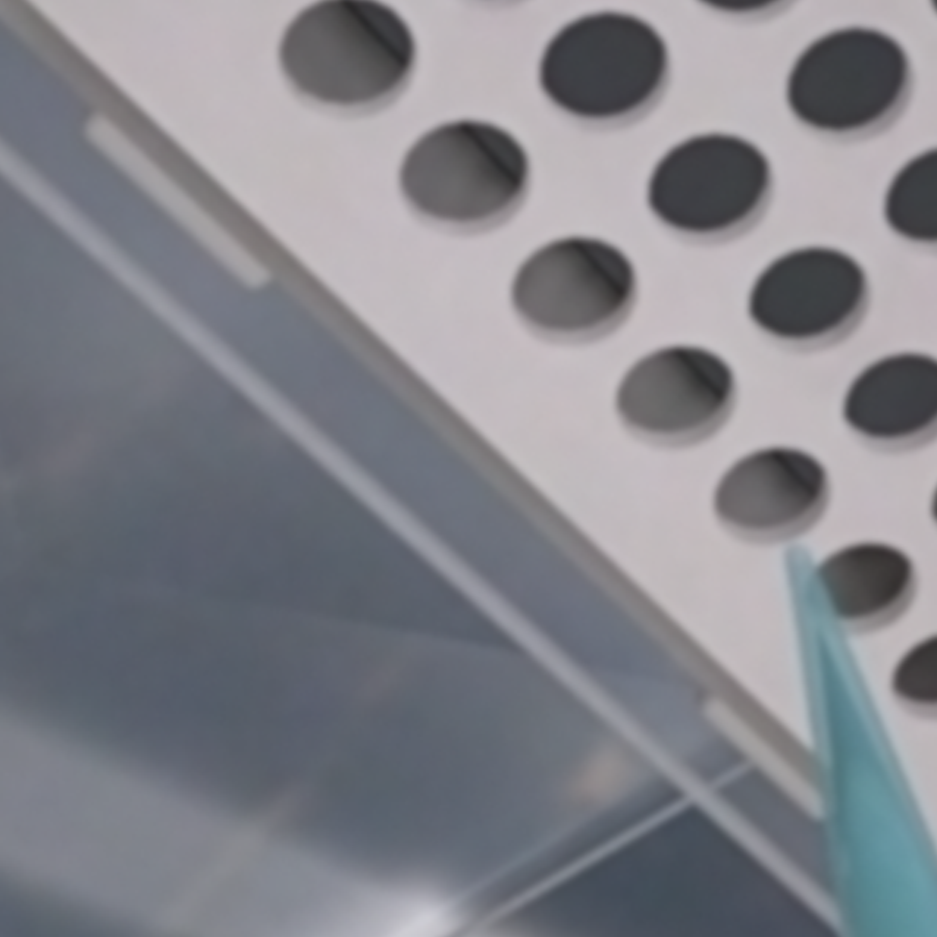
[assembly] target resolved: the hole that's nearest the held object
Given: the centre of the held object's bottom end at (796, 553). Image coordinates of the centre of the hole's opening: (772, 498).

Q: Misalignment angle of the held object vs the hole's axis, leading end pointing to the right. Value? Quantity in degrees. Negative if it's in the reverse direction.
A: 1
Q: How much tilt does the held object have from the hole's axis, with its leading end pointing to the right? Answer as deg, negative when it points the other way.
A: 1
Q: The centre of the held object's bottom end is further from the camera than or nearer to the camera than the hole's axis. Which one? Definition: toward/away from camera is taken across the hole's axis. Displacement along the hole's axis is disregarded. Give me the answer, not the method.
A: Nearer
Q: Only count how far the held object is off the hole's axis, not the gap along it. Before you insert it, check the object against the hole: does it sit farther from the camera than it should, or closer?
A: Closer
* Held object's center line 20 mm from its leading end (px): (857, 766)
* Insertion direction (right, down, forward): [-0.19, -0.50, 0.84]
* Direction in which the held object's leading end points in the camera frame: [-0.16, -0.51, 0.85]
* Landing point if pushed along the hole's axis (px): (770, 475)
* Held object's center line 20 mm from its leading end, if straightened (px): (867, 764)
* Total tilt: 2°
